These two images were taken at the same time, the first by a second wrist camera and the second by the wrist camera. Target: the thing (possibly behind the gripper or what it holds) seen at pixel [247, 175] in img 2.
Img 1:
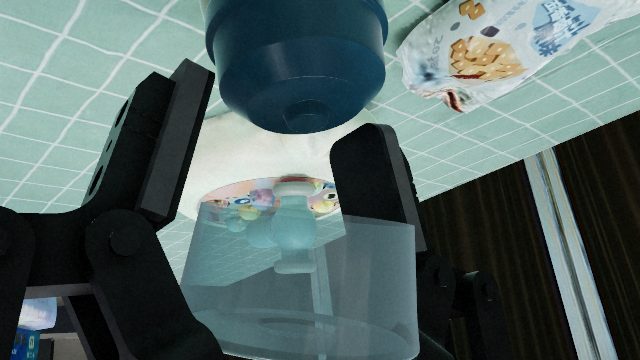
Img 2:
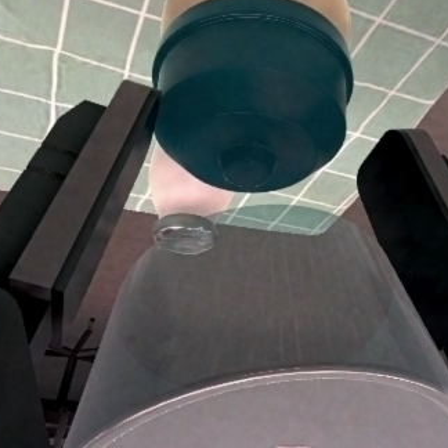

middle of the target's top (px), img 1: [307, 123]
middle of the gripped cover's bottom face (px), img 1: [308, 214]
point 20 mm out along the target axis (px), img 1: [315, 199]
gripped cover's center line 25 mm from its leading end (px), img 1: [295, 327]
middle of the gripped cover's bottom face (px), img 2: [259, 310]
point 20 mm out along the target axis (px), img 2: [241, 275]
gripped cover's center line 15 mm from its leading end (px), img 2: [267, 405]
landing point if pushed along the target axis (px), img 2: [264, 182]
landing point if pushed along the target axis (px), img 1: [297, 118]
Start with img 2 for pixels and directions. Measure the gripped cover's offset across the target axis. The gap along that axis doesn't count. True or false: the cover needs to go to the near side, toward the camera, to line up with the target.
True
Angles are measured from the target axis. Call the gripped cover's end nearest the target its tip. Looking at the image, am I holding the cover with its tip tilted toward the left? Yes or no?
Yes
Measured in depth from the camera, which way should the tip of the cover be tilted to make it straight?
Toward the camera
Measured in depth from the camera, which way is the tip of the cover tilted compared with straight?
Away from the camera
